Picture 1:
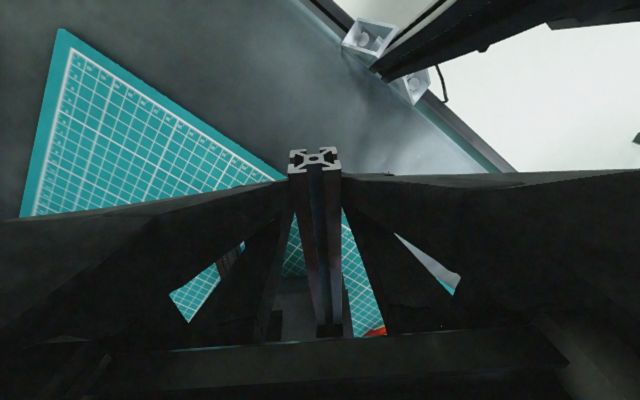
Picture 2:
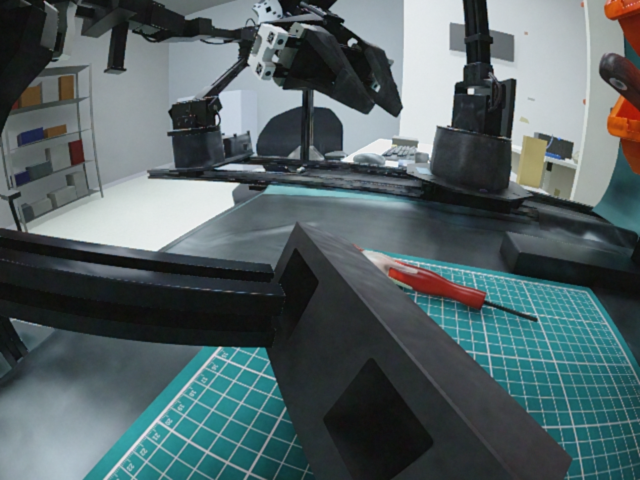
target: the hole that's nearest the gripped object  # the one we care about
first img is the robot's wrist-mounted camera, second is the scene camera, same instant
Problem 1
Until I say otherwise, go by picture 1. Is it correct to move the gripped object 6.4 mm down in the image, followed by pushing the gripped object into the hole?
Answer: Not yet. Tilt the gripped object's back end 10.2 degrees down in the image, pivoting on its leading end. Then make that move, and push it straight in.
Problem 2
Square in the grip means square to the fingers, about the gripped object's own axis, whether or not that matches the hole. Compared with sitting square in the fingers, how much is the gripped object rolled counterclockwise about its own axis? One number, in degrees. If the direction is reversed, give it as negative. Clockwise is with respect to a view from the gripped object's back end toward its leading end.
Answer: +0.7
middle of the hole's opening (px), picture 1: (328, 321)
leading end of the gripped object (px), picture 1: (328, 311)
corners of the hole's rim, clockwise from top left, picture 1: (314, 307), (340, 305), (343, 336), (315, 338)
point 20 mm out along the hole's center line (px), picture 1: (327, 315)
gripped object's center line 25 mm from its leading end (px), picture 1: (327, 296)
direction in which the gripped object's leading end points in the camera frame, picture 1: [0.07, 0.78, 0.62]
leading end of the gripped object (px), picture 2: (270, 304)
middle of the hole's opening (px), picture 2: (291, 292)
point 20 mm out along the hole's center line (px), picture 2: (231, 278)
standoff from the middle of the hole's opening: 4.6 mm
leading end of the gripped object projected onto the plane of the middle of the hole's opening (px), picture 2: (283, 307)
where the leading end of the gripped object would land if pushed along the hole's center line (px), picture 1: (328, 312)
